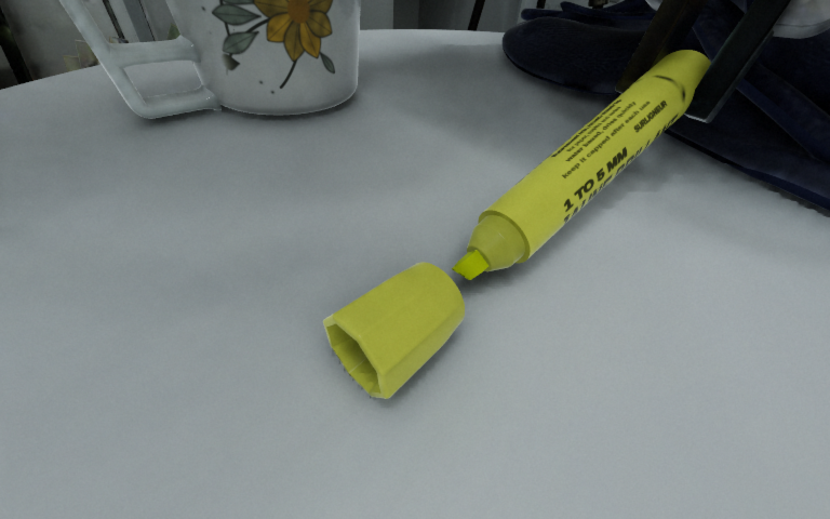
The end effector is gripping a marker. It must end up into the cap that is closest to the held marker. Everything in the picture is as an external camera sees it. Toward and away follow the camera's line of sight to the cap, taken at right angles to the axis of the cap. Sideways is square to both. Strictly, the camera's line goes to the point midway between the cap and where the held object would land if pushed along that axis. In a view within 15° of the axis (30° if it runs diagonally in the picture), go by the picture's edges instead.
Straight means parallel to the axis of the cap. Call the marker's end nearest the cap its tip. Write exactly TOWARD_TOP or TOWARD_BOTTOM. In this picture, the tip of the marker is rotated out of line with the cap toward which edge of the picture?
TOWARD_BOTTOM

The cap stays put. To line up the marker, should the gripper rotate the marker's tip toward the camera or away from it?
Rotate the tip 14° toward the camera.
